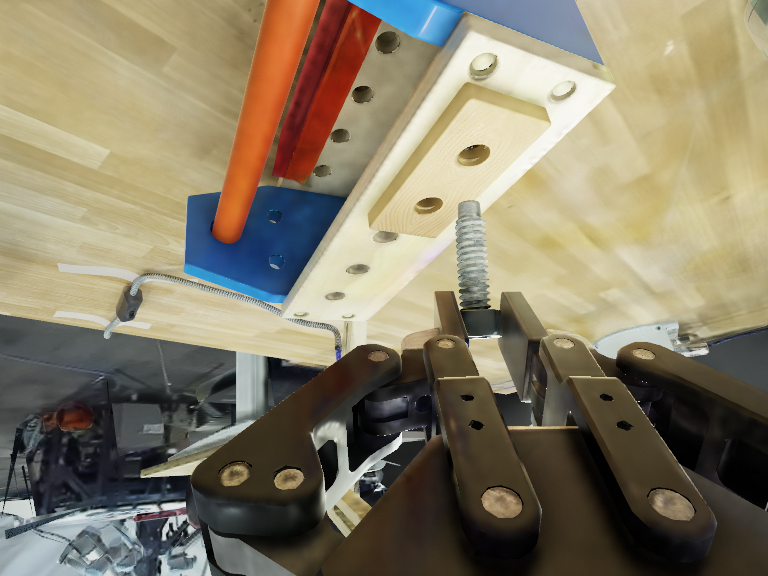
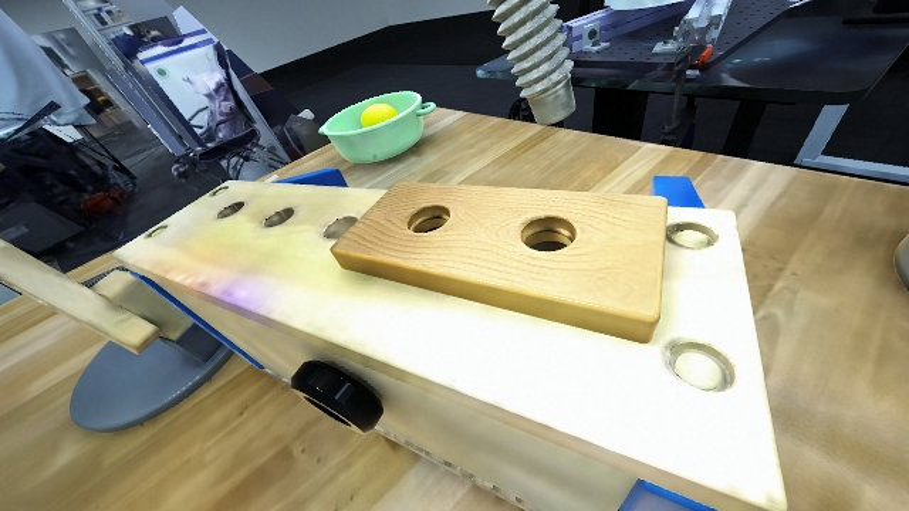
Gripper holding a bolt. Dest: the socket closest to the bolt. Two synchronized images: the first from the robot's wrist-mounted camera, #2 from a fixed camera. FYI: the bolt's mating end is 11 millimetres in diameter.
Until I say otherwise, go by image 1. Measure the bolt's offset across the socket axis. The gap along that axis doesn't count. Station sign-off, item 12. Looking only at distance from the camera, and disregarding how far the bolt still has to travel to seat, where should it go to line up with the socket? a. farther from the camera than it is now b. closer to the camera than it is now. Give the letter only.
a
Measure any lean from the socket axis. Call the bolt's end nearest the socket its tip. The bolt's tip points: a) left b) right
b
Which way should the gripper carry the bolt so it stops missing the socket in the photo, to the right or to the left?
It should carry it to the right.
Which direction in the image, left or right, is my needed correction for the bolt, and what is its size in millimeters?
Right, 6.5 mm
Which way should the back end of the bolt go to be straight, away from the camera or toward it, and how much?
Toward the camera, 12 degrees.
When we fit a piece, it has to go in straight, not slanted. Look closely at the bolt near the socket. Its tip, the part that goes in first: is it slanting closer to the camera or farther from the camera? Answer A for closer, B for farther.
A
